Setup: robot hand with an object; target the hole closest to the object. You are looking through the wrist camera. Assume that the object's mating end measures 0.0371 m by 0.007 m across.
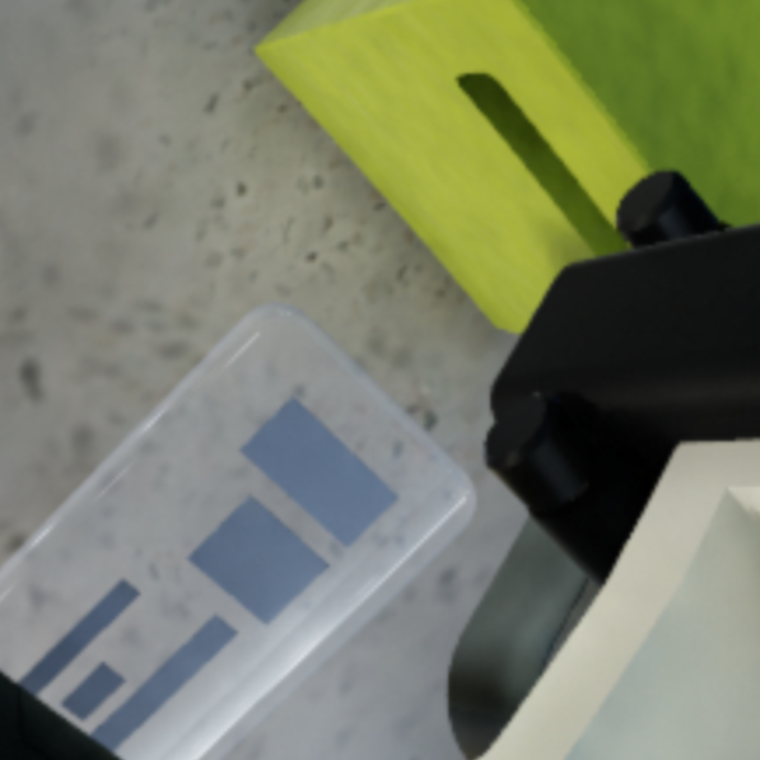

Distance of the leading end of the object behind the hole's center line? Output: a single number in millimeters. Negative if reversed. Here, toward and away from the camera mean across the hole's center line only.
5.9
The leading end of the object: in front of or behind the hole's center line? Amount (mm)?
Behind, 5.9 mm
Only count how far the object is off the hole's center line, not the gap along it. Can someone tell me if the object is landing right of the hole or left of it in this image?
It's landing left of it.
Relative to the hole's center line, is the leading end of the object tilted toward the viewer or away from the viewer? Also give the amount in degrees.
Toward, 10.2 deg
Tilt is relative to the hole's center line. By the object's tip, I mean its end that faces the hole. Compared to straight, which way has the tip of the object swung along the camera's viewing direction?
Toward the camera
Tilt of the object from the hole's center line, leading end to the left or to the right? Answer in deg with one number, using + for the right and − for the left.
0.5
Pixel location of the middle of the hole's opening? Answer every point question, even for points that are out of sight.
[577, 206]
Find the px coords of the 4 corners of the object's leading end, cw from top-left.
[282, 290], [471, 474], [489, 495], [294, 304]
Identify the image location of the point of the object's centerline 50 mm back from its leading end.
[96, 684]
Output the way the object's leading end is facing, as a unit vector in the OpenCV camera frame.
[0.68, -0.70, -0.23]
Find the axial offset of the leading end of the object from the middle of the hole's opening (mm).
30.6 mm
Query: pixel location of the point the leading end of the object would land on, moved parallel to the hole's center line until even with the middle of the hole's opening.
[562, 215]
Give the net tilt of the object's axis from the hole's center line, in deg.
10.2 deg
